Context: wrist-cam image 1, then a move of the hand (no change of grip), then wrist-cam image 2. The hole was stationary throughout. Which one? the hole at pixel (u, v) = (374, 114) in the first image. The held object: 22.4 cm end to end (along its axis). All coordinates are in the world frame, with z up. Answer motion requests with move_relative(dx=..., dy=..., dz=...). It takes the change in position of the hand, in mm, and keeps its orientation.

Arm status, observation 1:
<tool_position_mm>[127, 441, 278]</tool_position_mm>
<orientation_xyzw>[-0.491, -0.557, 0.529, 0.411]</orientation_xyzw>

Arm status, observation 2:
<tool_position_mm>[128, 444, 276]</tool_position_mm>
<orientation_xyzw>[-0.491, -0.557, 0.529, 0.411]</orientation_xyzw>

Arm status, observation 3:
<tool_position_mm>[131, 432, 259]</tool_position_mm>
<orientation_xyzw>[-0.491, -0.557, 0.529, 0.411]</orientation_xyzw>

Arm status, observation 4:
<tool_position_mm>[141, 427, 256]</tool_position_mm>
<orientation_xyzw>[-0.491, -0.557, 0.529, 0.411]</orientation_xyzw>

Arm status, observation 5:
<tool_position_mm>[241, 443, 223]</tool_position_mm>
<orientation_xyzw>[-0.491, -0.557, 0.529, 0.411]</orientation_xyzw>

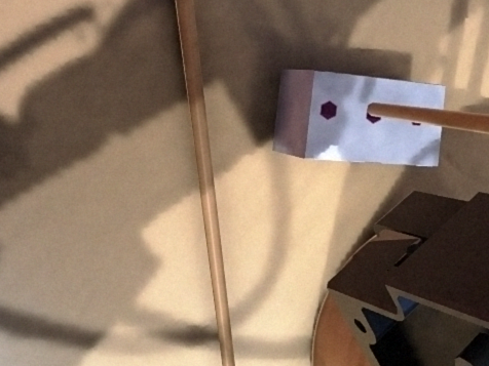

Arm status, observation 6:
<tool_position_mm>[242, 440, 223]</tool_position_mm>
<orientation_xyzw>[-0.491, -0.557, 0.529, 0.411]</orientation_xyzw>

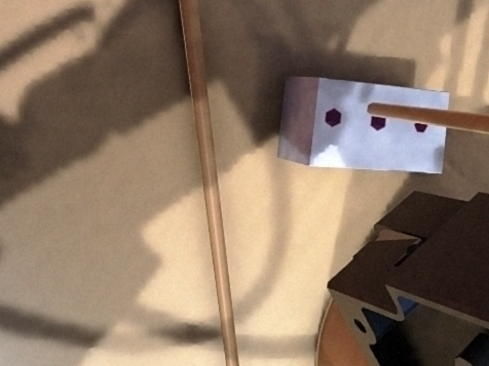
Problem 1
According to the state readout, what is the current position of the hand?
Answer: [242, 440, 223]

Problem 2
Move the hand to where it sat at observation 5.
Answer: move_relative(dx=-1, dy=3, dz=0)
